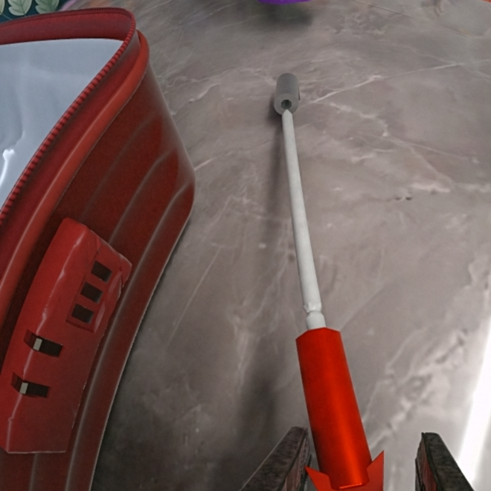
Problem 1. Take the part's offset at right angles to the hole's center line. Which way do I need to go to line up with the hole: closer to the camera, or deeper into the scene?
Closer to the camera.

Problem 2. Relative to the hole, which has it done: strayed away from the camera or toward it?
away

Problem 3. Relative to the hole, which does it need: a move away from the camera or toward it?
toward

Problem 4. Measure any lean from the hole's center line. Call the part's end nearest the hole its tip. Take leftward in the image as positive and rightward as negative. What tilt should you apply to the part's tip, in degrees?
-3°

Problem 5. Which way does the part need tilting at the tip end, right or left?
Right
